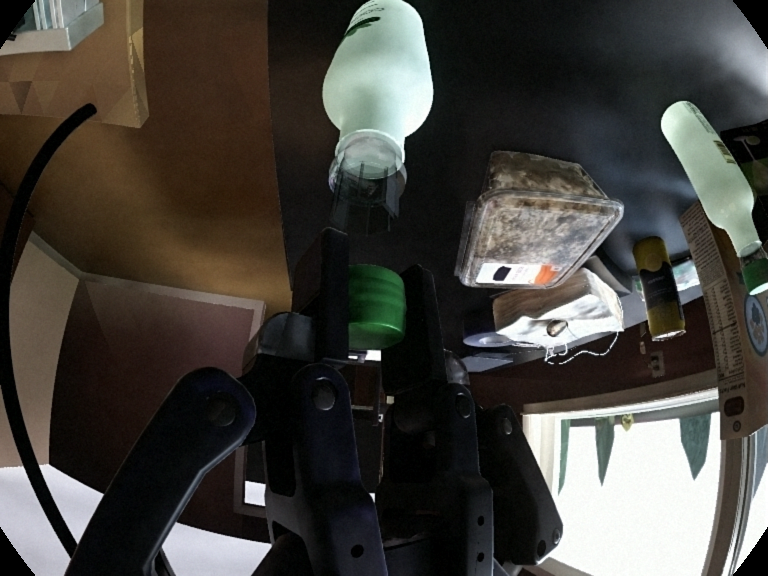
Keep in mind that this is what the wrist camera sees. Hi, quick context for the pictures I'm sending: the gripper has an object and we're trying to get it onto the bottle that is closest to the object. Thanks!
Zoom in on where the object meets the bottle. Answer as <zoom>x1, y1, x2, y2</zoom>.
<zoom>270, 170, 510, 410</zoom>
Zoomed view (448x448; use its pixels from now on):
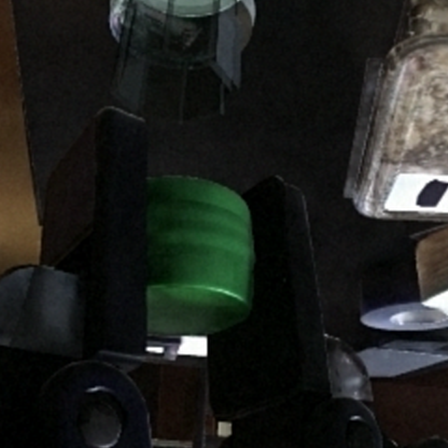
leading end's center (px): [172, 214]
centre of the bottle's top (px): [173, 90]
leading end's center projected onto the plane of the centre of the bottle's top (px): [181, 127]
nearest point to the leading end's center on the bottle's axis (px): [163, 183]

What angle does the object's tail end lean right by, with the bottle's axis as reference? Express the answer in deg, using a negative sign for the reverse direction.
3

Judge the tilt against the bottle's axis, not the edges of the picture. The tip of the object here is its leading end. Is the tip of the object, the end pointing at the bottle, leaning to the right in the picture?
No

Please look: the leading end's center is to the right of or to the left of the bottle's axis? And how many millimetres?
right, 1.9 mm

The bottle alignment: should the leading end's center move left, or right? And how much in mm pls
left, 1.9 mm

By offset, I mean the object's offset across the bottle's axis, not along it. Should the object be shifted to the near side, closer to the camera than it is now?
Yes

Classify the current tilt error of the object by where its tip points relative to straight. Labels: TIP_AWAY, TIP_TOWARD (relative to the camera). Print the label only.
TIP_AWAY

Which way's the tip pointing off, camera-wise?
Away from the camera.
